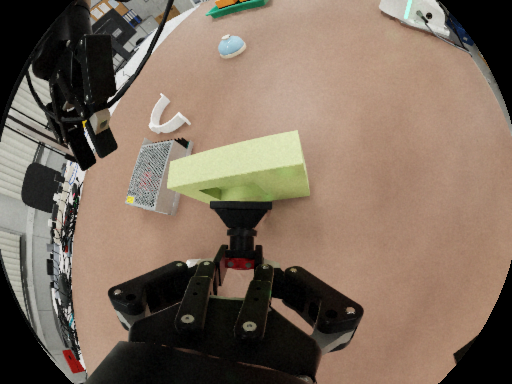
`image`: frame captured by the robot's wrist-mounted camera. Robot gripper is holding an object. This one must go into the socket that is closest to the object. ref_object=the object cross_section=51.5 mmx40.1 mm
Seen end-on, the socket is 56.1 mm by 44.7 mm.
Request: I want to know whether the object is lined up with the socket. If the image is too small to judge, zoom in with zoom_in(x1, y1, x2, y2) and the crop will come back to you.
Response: zoom_in(140, 120, 300, 280)
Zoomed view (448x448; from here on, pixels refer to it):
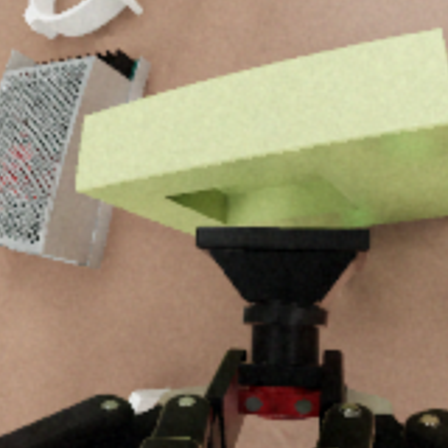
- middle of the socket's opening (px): (265, 203)
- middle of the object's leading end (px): (288, 240)
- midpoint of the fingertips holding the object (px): (285, 377)
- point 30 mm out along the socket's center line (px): (266, 288)
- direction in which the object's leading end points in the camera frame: [0.02, -0.96, 0.29]
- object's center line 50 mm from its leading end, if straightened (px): (292, 395)
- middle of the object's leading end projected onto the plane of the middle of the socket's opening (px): (287, 194)
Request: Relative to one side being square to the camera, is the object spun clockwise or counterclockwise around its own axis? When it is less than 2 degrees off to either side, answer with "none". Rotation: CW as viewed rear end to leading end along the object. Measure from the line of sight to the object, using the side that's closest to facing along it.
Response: counterclockwise
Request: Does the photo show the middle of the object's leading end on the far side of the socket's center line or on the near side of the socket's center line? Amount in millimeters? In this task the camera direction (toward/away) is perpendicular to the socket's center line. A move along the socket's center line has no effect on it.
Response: Unclear from this view: somewhere between 13.0 mm to the near side and 2.0 mm to the far side. I'd look again from closer, or from another side.
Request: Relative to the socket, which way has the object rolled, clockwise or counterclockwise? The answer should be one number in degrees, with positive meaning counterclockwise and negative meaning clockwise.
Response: -17
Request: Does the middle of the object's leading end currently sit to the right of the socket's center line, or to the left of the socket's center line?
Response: right
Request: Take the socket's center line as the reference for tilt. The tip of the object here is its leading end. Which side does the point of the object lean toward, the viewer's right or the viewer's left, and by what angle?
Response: The viewer's right, 3°
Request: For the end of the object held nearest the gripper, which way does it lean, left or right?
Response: left
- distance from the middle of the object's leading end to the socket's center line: 12.3 mm
